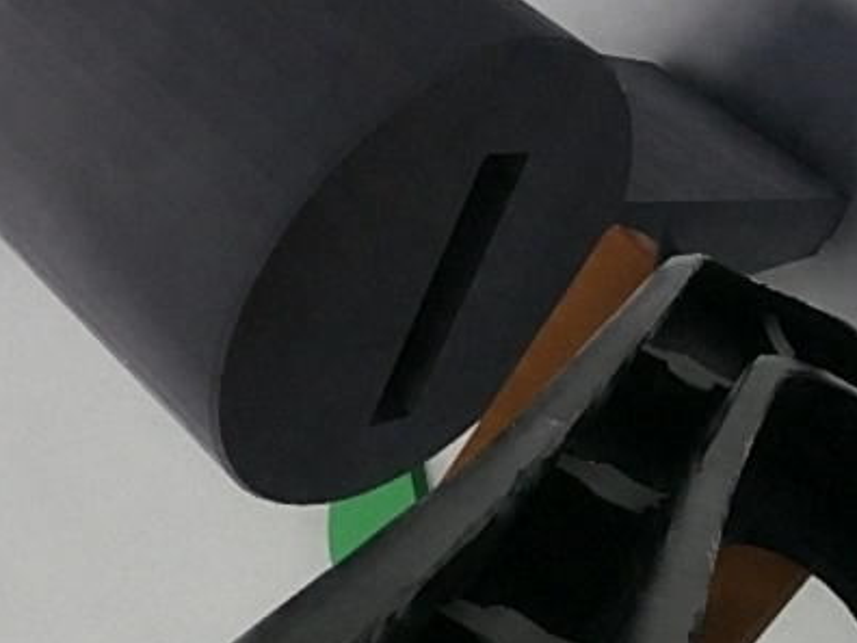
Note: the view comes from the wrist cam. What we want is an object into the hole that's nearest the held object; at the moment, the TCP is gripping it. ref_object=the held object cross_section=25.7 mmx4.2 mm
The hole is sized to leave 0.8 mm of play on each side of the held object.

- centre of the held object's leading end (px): (530, 367)
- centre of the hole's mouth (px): (445, 296)
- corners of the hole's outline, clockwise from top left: (485, 153), (531, 152), (411, 415), (367, 427)
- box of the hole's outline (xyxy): [367, 152, 531, 427]
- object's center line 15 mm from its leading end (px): (666, 500)
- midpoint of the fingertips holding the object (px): (637, 494)
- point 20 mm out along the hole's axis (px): (617, 442)
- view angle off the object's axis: 62°
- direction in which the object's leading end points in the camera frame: [-0.64, -0.64, 0.43]
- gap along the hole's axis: 13 mm
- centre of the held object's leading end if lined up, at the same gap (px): (555, 390)
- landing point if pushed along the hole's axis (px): (414, 268)

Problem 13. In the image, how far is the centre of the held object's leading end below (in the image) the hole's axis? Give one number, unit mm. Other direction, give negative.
0

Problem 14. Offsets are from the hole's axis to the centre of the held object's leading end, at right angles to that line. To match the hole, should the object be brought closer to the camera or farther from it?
Farther

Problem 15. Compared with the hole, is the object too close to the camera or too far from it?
Too close

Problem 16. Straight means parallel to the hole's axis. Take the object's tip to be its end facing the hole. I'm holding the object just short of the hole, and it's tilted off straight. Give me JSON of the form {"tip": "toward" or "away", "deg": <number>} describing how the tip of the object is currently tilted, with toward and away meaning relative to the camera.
{"tip": "away", "deg": 4}

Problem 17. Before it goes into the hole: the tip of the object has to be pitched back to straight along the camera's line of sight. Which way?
Toward the lens

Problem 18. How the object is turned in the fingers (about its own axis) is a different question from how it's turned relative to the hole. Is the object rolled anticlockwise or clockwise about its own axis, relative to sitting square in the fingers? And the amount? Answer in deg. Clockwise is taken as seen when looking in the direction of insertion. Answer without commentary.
12° clockwise

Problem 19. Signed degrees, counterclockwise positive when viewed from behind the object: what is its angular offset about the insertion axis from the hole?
-11

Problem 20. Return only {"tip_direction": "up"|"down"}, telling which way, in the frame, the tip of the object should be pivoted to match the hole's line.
{"tip_direction": "down"}

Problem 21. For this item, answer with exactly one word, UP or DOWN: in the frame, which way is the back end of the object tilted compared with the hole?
DOWN
